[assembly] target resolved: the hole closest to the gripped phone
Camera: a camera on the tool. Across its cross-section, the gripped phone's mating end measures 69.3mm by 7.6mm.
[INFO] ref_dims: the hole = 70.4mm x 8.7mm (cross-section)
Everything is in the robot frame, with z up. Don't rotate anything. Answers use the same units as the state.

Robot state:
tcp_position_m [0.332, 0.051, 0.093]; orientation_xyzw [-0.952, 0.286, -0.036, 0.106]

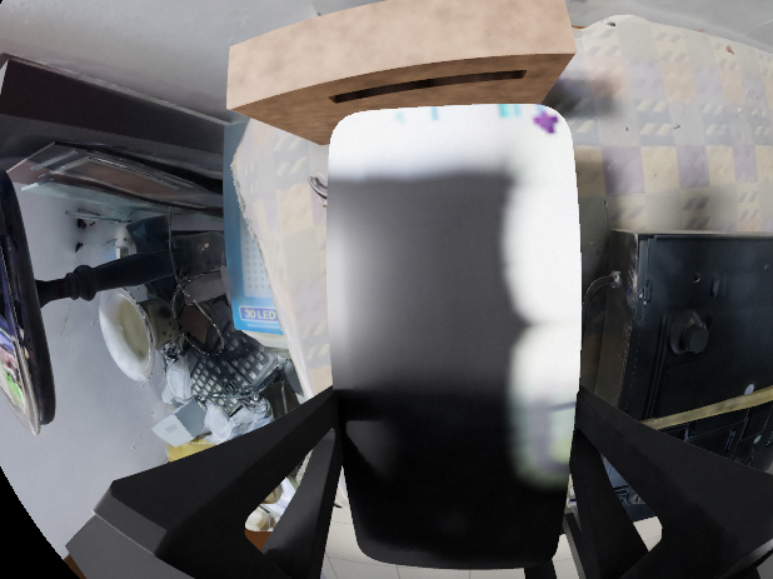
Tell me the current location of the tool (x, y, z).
[0.332, 0.051, 0.093]
